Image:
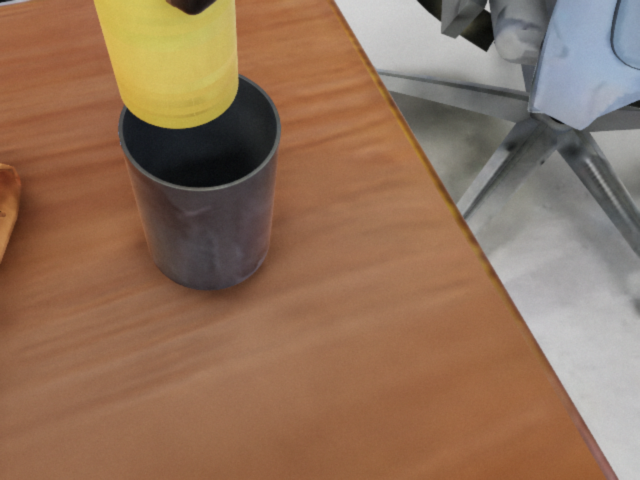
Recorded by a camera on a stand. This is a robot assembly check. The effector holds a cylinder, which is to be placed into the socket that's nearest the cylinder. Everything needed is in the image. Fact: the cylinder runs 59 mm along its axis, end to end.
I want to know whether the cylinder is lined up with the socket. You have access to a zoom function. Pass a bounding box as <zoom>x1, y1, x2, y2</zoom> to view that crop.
<zoom>50, 0, 350, 300</zoom>
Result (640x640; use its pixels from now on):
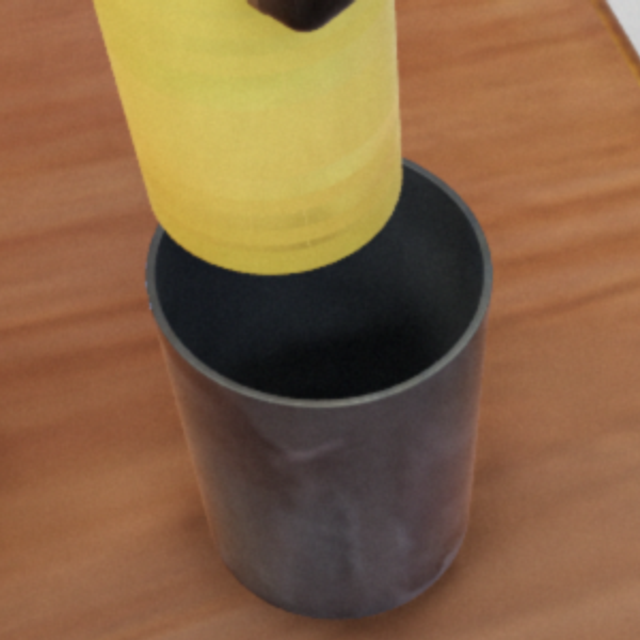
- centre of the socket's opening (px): (322, 265)
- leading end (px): (276, 177)
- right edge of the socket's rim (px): (483, 256)
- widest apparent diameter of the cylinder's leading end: 254 px
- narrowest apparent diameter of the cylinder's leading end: 189 px
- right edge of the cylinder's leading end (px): (401, 168)
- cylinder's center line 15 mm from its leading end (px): (261, 81)
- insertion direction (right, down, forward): [-0.11, 0.49, 0.86]
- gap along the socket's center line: 15 mm
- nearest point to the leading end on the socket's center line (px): (315, 181)
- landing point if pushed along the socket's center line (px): (286, 262)
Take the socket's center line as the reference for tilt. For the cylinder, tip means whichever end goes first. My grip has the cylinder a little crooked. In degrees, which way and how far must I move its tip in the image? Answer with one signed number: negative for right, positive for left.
2°
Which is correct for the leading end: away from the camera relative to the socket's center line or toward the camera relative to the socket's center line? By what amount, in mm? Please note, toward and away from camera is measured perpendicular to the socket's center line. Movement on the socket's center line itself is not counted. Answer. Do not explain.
1 mm away
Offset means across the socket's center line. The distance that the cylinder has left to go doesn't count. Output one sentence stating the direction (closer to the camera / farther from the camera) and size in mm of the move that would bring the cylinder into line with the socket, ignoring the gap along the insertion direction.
Move it 1 mm closer to the camera.
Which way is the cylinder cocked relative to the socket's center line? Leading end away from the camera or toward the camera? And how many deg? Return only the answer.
1 degree away
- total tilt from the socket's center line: 2 degrees
